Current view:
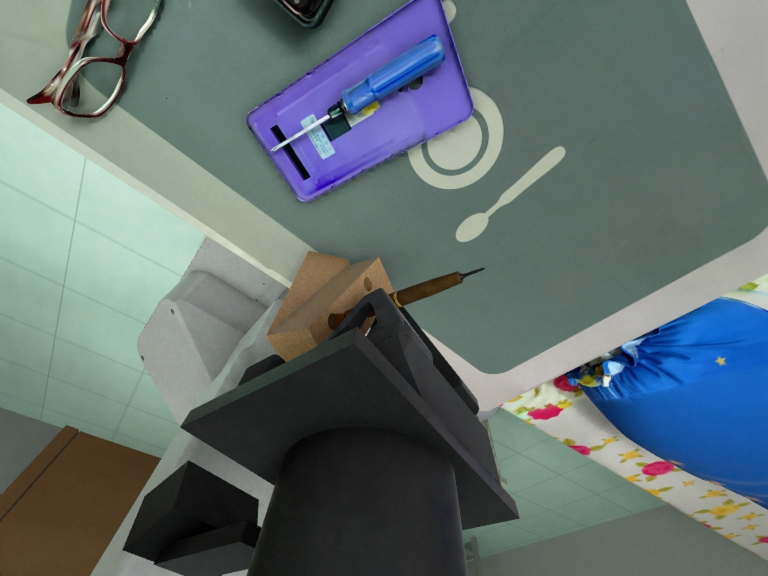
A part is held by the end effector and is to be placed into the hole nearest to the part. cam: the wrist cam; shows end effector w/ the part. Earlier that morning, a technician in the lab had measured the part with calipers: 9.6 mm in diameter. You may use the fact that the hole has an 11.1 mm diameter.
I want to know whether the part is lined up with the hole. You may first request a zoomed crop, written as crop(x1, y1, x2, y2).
crop(290, 260, 390, 360)
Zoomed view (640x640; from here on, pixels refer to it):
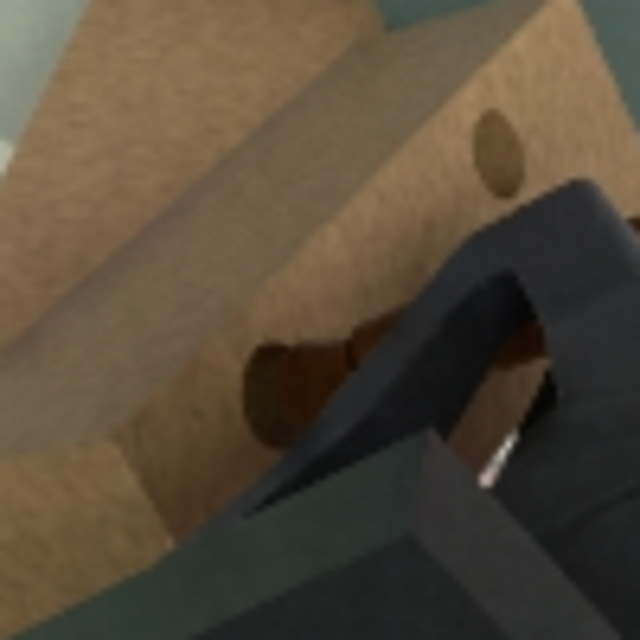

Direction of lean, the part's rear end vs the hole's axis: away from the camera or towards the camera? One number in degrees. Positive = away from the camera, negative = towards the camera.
-1

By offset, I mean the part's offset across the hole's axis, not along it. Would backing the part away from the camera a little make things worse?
Yes

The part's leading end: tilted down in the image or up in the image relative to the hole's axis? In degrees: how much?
down, 7°

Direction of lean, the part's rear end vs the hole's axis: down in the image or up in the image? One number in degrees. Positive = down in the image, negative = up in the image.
-7

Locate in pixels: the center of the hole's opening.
(278, 396)

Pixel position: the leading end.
(309, 389)

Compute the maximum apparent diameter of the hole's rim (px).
111 px

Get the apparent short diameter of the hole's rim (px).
73 px

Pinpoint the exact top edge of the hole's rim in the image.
(269, 341)

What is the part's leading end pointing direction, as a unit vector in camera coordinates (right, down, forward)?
[-0.80, 0.31, 0.51]

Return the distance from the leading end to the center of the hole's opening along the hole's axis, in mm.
2.7 mm

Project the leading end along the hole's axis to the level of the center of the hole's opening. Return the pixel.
(288, 393)
